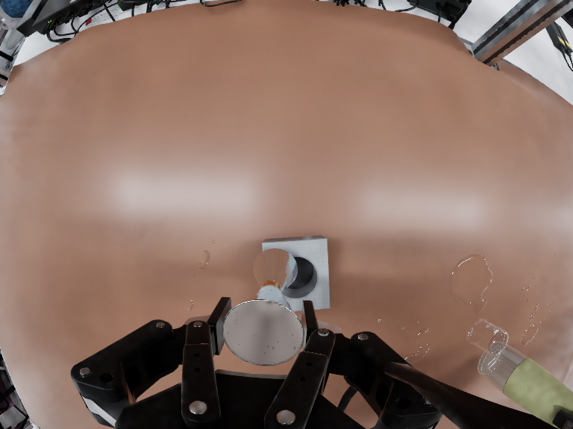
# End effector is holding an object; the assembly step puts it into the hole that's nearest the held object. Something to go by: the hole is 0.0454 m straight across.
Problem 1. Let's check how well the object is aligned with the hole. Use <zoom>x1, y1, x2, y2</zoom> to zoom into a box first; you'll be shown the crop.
<zoom>170, 230, 340, 400</zoom>
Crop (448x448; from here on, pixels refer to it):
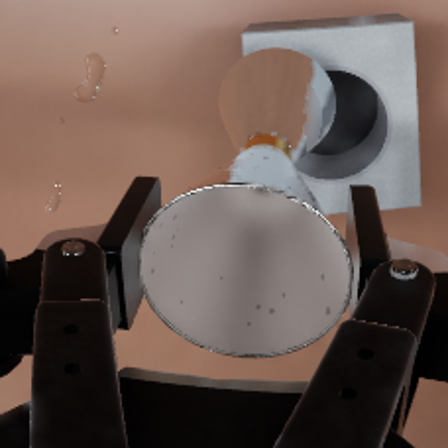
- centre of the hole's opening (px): (330, 126)
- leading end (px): (277, 103)
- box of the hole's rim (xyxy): [273, 70, 387, 179]
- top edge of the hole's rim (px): (331, 69)
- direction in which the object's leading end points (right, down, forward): [0.02, -0.12, 0.99]
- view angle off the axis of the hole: 14 degrees
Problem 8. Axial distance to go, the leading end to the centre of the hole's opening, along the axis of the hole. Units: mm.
Unclear from nearly end-on: about 5 to 32 mm. A look from the side would help.
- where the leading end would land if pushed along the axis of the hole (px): (278, 98)
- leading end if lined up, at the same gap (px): (331, 132)
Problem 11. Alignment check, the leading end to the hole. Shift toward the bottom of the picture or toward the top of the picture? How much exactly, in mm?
down, 11.2 mm
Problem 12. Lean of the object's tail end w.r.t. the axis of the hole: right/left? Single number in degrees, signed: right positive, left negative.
-1
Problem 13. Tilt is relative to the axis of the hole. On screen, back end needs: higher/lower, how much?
Higher, 7°
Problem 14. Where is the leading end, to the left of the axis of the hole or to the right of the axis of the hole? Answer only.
left
